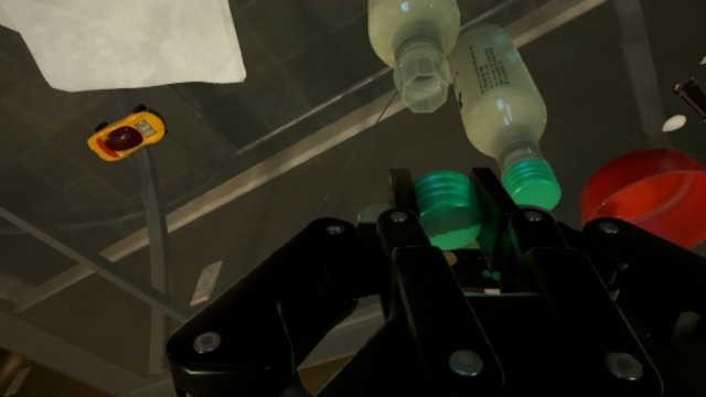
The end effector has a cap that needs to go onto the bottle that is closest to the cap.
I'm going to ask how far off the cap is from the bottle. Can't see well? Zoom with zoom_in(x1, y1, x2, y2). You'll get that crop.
zoom_in(280, 30, 560, 310)
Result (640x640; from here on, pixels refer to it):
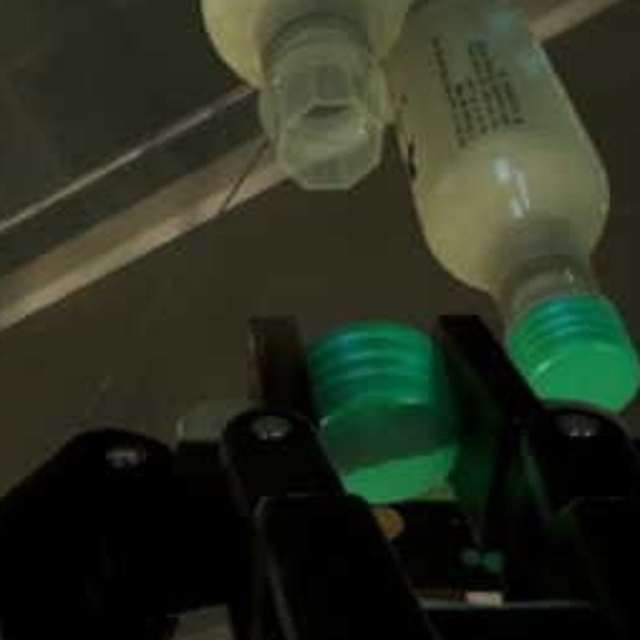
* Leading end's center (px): (364, 376)
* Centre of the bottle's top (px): (330, 145)
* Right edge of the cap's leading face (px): (444, 363)
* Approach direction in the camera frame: [0.03, -0.69, 0.72]
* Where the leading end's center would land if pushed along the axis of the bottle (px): (340, 224)
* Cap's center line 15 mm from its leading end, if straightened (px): (375, 443)
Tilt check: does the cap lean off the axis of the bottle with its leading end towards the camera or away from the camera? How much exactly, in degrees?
Towards, 1.4 deg
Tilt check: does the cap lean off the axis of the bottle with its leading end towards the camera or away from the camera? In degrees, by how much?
Towards, 1.4 deg
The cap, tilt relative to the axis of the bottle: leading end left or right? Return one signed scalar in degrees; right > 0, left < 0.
-0.5
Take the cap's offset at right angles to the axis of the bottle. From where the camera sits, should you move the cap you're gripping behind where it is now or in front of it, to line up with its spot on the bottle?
In front
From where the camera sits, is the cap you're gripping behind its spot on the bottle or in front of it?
Behind
